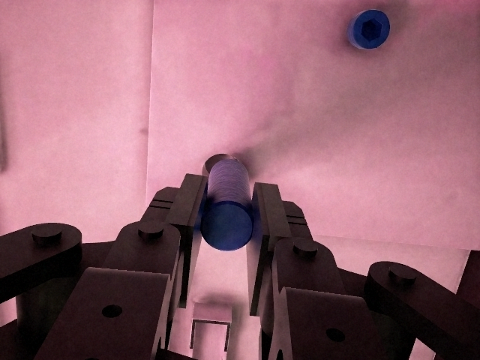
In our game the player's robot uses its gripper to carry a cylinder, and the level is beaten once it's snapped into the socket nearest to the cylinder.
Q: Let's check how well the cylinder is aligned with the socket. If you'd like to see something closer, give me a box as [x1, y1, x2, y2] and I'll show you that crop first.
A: [170, 130, 290, 250]
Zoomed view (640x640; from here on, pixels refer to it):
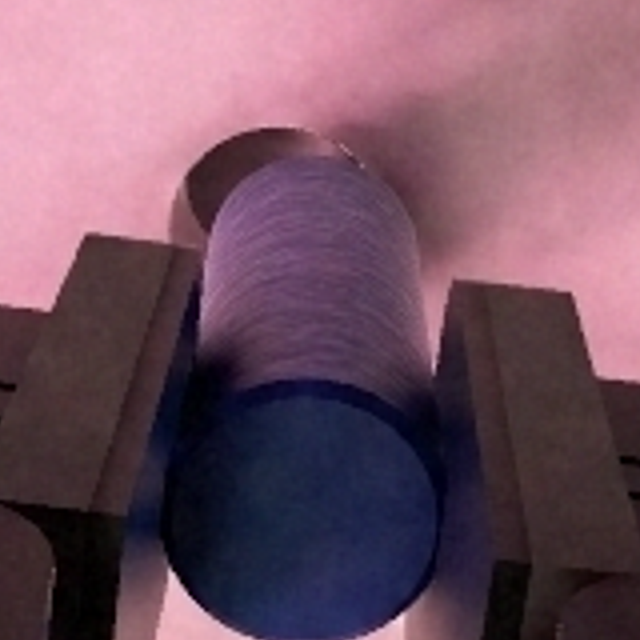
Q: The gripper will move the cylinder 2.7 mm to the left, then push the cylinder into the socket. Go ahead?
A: Not yet. Swing the cylinder's tail end 2° further from the camera, pivoting on its leading end. Then make that move, and push it straight in.
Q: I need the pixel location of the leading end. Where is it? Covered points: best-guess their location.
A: [313, 253]
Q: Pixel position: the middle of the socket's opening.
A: [278, 231]
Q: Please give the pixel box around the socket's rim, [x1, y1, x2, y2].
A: [171, 129, 385, 331]
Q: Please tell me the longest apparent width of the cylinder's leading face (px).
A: 208
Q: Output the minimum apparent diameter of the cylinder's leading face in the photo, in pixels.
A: 198
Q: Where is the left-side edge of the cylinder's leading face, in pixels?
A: [209, 246]
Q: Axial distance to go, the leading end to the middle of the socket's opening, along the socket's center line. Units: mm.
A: 3.7 mm
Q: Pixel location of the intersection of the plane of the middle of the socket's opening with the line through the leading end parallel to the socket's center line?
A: [314, 237]
